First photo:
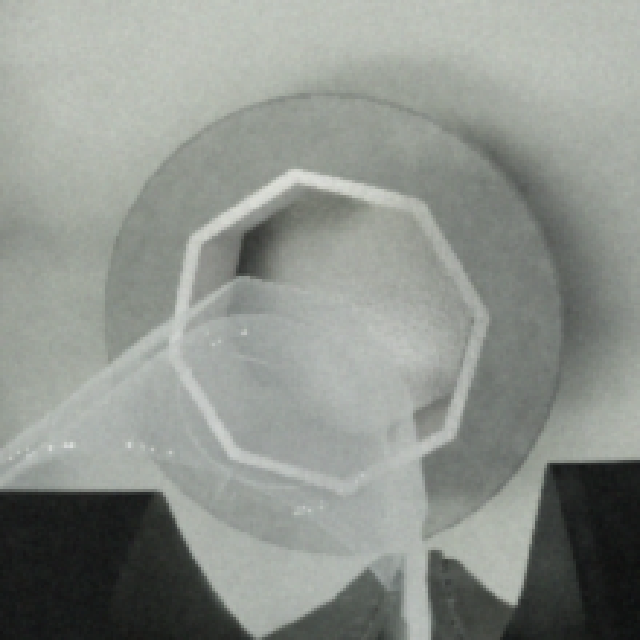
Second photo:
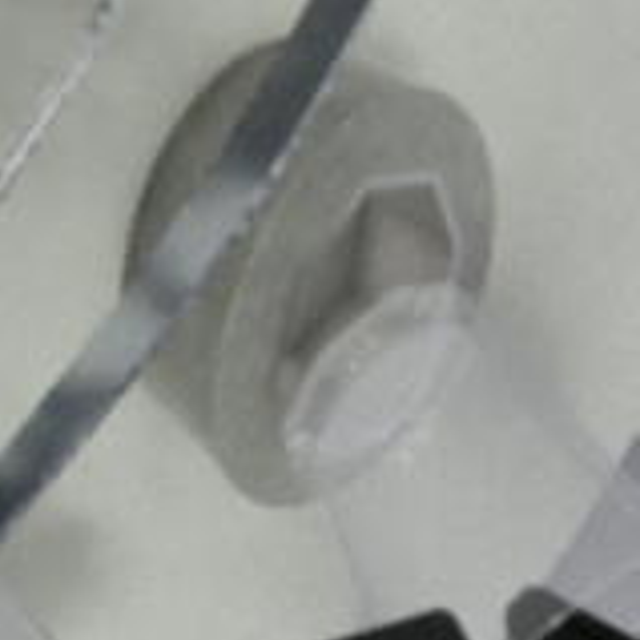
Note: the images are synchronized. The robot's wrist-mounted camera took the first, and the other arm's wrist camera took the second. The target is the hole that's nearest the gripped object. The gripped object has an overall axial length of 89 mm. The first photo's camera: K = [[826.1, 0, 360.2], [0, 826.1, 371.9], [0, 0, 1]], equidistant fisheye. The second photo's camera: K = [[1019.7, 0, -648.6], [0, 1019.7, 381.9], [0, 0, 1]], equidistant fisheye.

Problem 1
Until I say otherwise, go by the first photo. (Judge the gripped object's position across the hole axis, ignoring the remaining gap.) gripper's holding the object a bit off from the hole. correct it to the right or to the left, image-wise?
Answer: to the right
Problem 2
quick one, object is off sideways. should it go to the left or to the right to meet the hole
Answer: to the right
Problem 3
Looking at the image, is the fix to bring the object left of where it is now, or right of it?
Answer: The fix is to bring it right.
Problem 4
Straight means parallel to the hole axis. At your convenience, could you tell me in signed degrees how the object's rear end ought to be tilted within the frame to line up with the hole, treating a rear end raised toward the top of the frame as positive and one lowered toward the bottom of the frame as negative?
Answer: +12.1°
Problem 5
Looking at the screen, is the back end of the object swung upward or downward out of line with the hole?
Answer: downward
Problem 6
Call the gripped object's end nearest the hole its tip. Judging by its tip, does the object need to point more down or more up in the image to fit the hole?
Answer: down
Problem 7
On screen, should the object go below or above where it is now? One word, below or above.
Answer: above
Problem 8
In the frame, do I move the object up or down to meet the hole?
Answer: up
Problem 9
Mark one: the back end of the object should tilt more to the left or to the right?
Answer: left
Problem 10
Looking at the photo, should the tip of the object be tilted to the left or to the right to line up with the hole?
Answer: To the right.
